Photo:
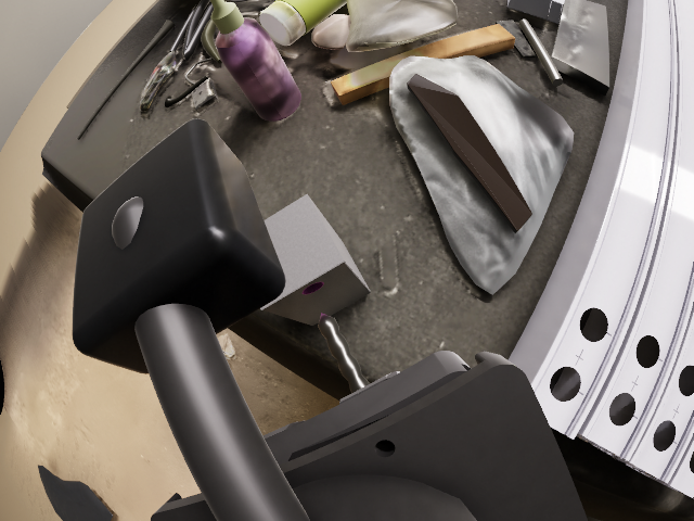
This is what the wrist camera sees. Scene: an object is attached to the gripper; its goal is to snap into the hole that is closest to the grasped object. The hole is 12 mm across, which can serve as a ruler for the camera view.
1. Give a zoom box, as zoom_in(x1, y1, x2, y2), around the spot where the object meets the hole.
zoom_in(260, 260, 390, 390)
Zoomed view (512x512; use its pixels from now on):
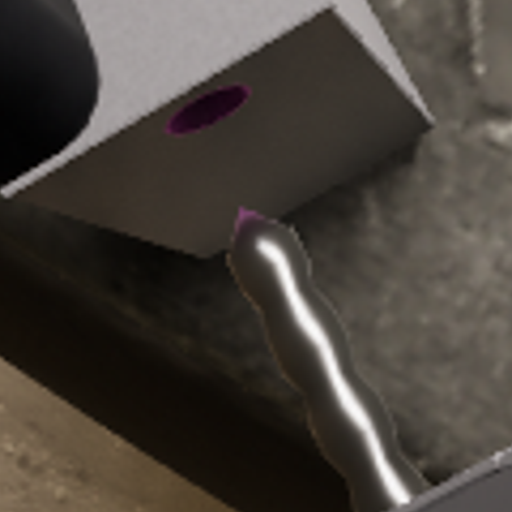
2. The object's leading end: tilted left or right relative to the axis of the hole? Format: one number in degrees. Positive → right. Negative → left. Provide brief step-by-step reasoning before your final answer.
Leading end at [240, 207]
30 mm back along its center line: [344, 411]
If it were straight, that would be at [345, 411]
The difference has a component of 0.0 px left
At about 7.91 px/mm, that's 0.0 / 7.91 = 0.0 mm
Its tail end leans asin(0.0 / 30) = 0° that way
Answer: 0
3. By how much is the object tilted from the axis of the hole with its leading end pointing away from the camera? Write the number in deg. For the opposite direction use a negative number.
1
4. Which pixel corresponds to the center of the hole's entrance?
[207, 110]
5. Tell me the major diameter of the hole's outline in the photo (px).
87 px
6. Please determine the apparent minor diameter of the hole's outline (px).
28 px
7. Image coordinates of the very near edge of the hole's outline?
[201, 97]
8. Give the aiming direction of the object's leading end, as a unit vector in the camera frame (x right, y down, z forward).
[-0.46, -0.81, 0.36]
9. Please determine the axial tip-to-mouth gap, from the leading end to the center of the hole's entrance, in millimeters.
13.9 mm
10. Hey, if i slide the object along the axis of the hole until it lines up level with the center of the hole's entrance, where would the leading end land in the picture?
[195, 116]
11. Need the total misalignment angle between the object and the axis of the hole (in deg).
1°
